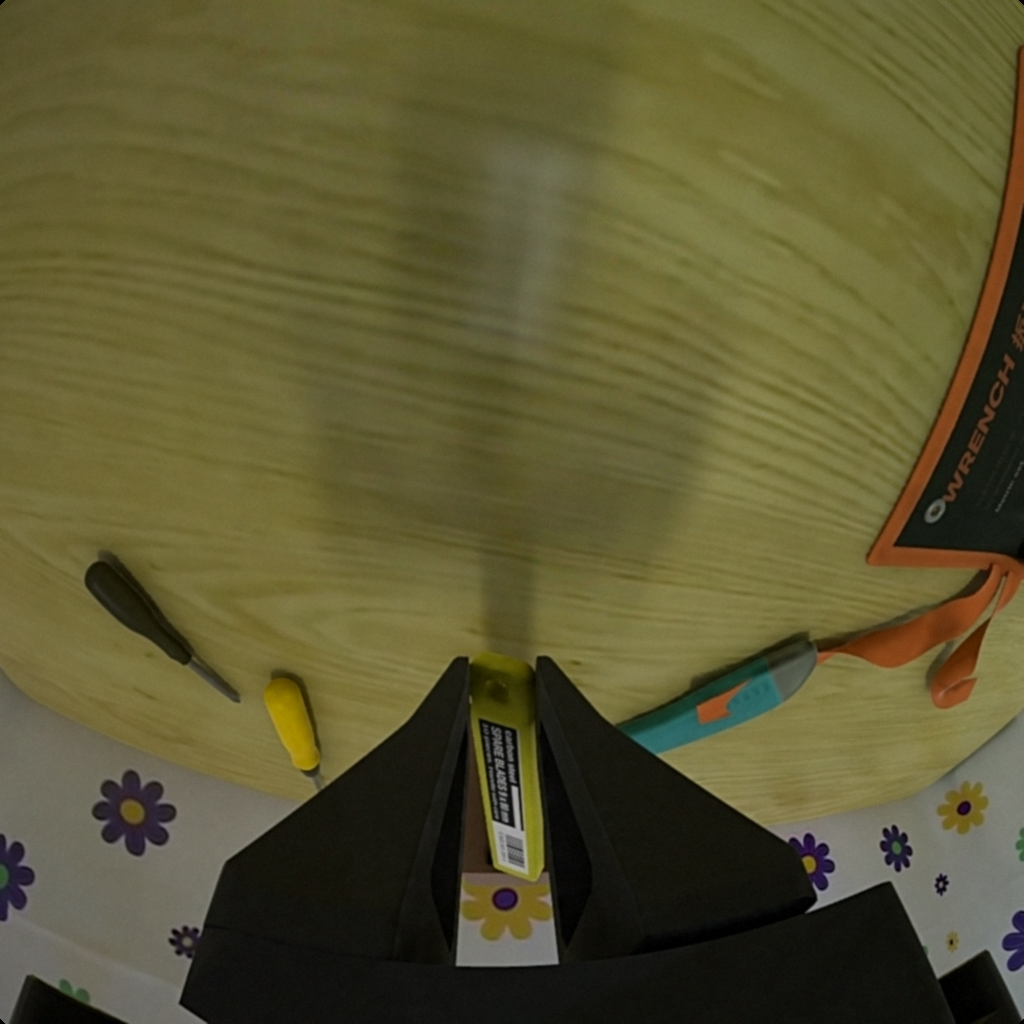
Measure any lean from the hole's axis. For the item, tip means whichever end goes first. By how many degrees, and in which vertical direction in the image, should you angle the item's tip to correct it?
13° up
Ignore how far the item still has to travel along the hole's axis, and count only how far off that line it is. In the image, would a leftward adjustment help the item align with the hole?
Yes
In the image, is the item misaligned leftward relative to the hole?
No
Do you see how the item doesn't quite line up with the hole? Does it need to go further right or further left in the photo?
It needs to go further left.
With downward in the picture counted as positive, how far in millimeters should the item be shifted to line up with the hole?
-6.7 mm
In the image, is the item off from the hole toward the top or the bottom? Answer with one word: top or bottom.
bottom
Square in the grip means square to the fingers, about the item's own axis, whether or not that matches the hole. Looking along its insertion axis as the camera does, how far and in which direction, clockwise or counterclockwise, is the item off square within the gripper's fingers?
It's 27° clockwise off square in the fingers.
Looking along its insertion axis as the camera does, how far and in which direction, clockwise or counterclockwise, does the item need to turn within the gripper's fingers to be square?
It needs to turn 27° counterclockwise in the fingers.
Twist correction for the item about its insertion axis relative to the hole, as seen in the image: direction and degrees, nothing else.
counterclockwise 25°
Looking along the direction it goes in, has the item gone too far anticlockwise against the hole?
No
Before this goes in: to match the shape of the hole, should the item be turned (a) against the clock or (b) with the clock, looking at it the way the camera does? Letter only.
a
